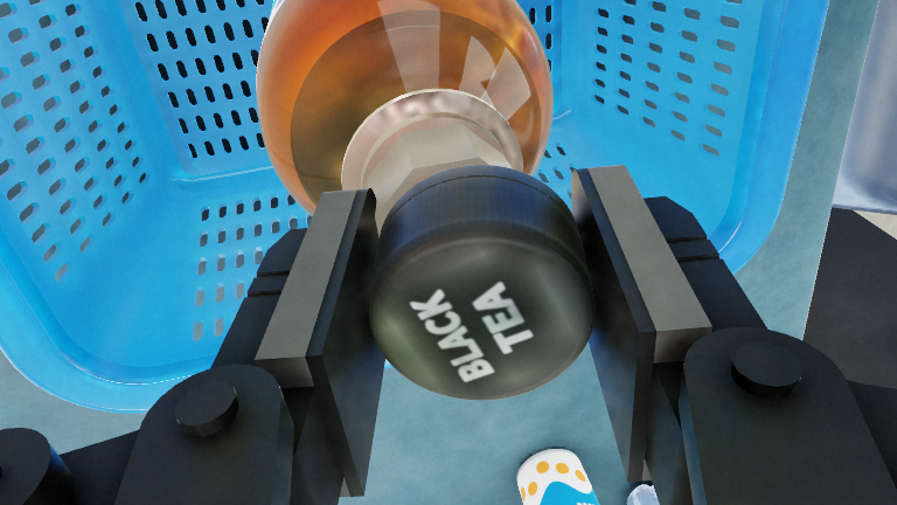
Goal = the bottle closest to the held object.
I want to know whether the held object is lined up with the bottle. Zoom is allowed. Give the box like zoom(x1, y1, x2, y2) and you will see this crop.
zoom(290, 30, 640, 380)
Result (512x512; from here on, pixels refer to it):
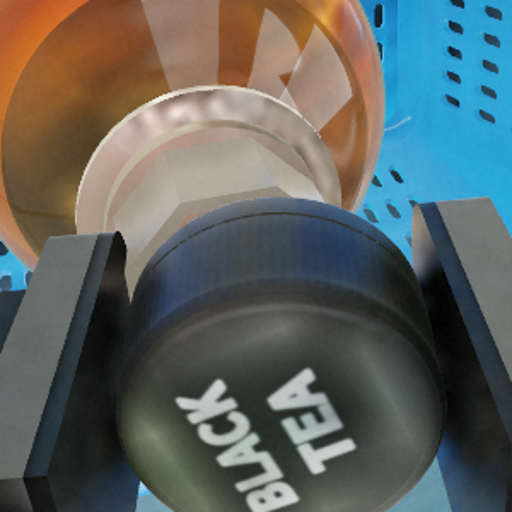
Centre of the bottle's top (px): (239, 294)
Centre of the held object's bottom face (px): (276, 329)
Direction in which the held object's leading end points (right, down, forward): [0.02, -0.56, 0.83]
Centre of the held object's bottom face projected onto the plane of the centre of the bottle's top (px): (268, 309)
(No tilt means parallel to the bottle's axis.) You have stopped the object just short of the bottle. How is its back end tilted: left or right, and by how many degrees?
Left, 11°
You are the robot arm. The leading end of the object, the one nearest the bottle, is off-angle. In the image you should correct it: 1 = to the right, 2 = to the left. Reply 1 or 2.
2
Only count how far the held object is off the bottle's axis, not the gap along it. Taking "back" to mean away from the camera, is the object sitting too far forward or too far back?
too far back
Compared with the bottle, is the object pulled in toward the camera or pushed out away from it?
Pushed out
